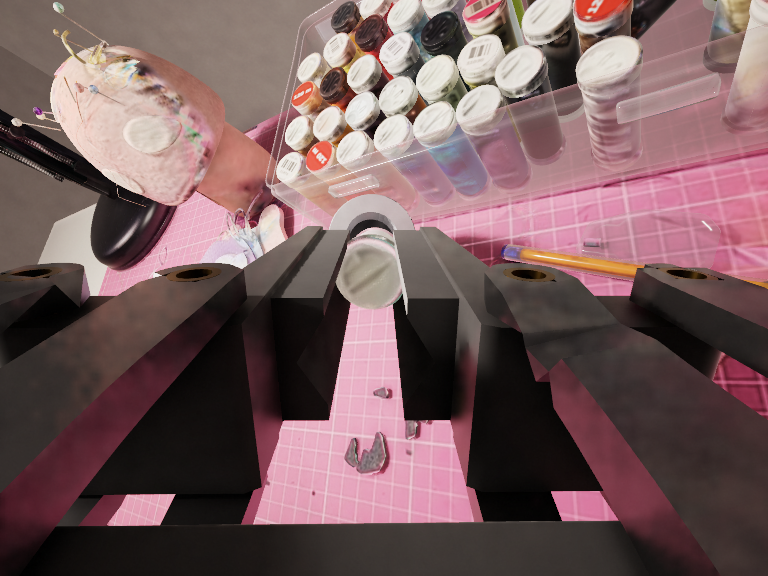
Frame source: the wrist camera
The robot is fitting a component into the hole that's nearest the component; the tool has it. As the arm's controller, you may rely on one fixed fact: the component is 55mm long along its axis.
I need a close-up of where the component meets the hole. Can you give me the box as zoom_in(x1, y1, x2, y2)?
zoom_in(290, 190, 440, 340)
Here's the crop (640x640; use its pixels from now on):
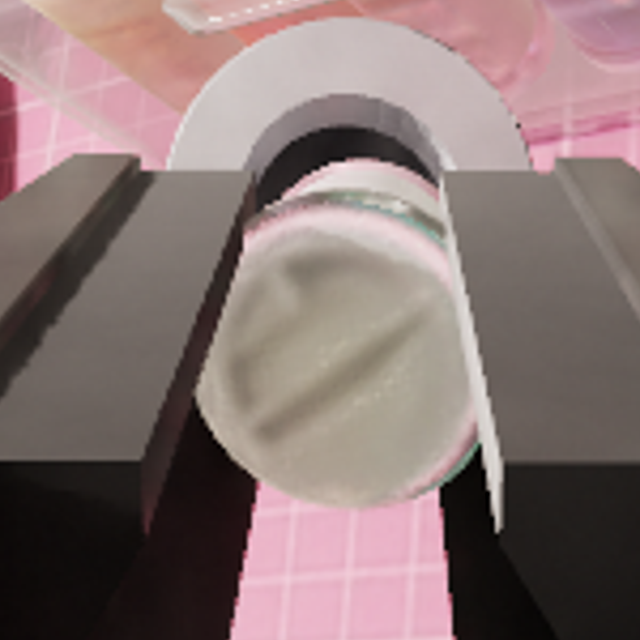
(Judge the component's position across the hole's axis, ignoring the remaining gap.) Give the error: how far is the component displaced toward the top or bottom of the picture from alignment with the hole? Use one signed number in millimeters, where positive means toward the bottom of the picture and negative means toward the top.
+5.7 mm
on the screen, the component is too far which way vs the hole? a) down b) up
a
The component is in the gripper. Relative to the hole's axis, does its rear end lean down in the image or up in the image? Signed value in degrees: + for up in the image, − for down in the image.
-6
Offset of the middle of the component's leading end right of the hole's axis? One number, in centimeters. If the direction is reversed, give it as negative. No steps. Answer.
+0.15
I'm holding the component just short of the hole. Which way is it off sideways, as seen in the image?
Right.
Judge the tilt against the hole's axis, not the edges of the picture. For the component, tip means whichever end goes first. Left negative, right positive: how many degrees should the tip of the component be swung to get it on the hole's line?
-3°
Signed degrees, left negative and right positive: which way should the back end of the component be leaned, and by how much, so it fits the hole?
+3°
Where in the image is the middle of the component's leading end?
x=367, y=265
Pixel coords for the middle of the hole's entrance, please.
x=351, y=207
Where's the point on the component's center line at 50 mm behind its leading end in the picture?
x=341, y=322
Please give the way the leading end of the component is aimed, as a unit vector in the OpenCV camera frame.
[0.01, -0.16, 0.99]
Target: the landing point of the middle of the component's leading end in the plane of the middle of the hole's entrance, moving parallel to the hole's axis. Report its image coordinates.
x=367, y=267
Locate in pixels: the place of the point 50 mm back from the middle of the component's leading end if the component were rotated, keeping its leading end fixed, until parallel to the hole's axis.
x=382, y=234
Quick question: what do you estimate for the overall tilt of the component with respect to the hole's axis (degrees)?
7°
